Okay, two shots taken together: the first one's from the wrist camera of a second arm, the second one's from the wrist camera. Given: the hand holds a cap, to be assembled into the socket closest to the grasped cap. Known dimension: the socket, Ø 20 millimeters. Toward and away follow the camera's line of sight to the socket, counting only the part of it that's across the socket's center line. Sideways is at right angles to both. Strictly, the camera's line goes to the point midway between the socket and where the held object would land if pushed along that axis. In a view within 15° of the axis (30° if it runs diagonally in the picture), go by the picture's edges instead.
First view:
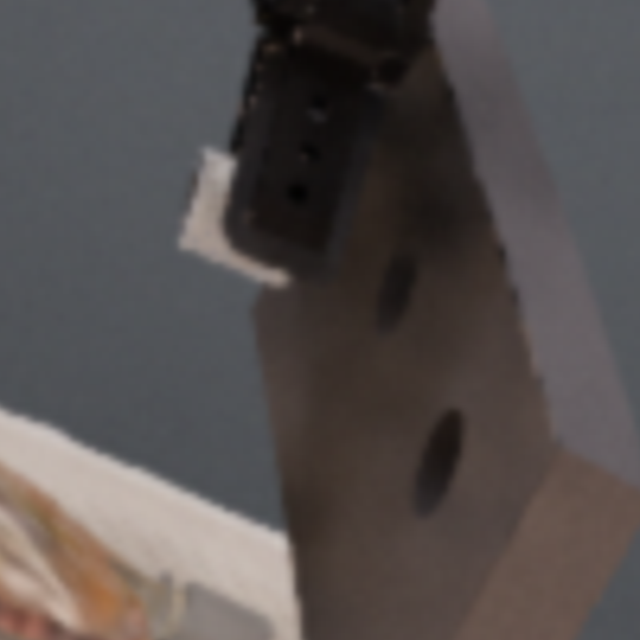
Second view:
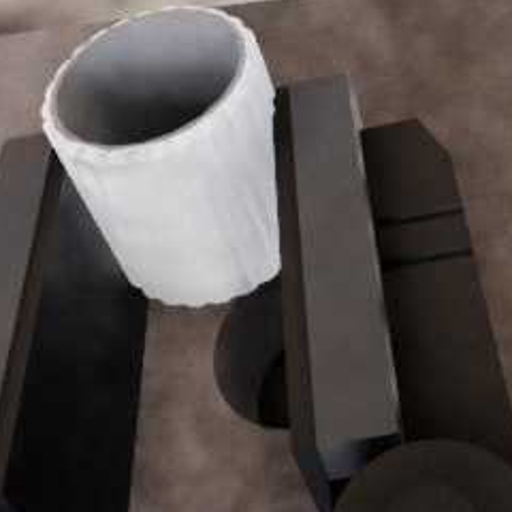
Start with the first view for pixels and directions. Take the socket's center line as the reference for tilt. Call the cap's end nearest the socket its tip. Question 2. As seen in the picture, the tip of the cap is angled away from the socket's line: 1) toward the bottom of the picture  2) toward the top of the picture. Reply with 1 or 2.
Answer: 2

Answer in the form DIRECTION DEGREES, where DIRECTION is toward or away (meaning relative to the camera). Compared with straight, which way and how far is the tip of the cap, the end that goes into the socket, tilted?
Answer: toward 8

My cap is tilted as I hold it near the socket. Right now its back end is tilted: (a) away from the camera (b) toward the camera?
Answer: a

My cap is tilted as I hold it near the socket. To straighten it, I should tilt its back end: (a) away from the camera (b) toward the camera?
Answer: b
